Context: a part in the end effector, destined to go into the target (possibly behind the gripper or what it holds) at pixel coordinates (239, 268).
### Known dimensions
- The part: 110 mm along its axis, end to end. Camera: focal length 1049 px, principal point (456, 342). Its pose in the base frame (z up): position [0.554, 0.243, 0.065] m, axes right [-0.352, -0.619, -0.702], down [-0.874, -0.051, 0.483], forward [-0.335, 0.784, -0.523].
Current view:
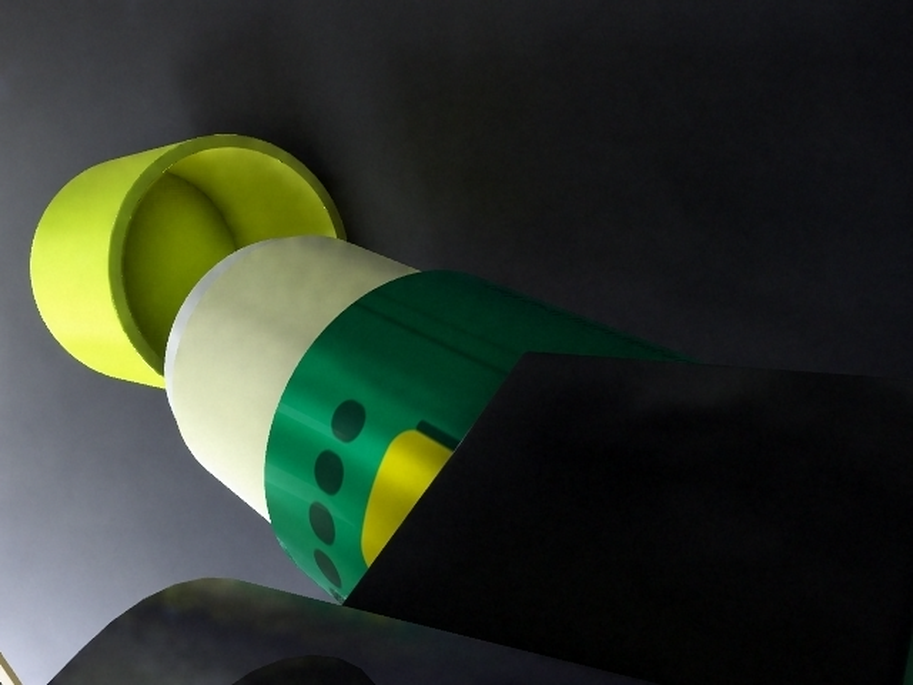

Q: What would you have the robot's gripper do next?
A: Swing the part's back end 13.8 degrees toward the top of the picture and 2.4 degrees nearer to the camera, pivoting on its leading end. Move the part 8.9 mm toward the top of the picture and 2.3 mm further from the camera. Then guide it straight in.
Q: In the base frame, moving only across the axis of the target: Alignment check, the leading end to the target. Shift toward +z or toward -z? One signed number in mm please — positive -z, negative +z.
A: +6.5
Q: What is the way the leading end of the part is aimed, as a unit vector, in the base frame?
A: [0.23, 0.97, -0.08]
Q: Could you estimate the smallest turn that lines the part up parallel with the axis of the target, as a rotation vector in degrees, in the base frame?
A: [5, 0, 13]
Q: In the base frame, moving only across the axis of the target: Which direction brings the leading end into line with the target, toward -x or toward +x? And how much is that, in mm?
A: 6.6 mm +x
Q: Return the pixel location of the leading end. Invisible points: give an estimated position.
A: (274, 352)
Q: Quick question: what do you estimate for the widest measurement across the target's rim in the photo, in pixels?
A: 241
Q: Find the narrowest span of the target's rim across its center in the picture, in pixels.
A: 217
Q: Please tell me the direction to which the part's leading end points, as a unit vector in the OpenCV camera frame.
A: [-0.62, -0.29, 0.73]
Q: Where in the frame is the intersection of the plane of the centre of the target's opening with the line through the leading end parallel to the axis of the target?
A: (217, 345)
